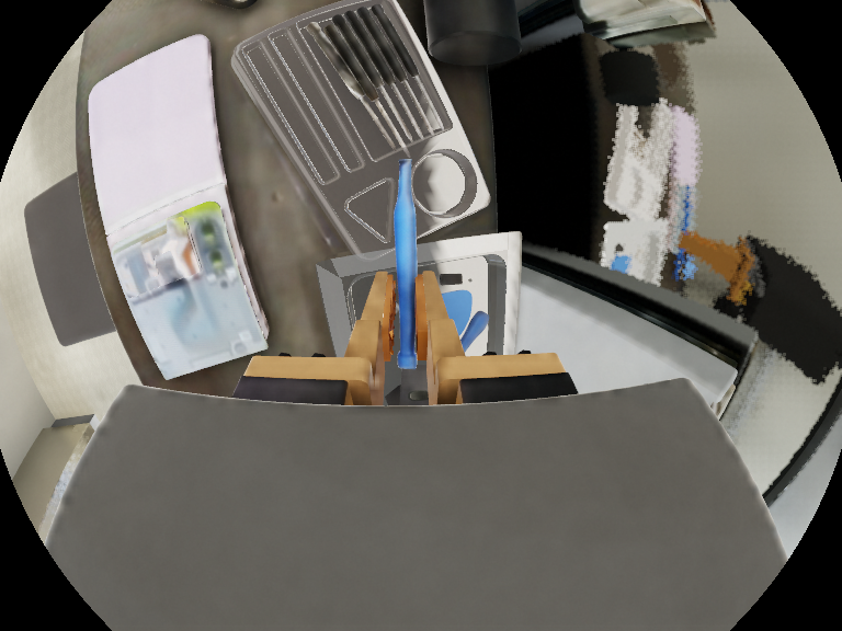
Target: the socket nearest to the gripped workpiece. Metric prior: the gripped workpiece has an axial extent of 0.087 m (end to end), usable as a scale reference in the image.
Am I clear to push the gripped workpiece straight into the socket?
No. Swing the gripped workpiece's rear end 10 degrees to the near side, pivoting on its leading end. Move the gripped workpiece 5.1 mm right. Then guide it straight in.
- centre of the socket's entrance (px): [419, 395]
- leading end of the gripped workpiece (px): [407, 368]
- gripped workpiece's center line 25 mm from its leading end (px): [406, 319]
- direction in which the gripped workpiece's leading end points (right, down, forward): [0.00, 0.88, 0.47]
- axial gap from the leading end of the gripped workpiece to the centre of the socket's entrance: 20.4 mm
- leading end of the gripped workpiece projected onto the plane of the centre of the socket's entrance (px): [409, 396]
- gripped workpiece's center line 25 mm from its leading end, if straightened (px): [404, 325]
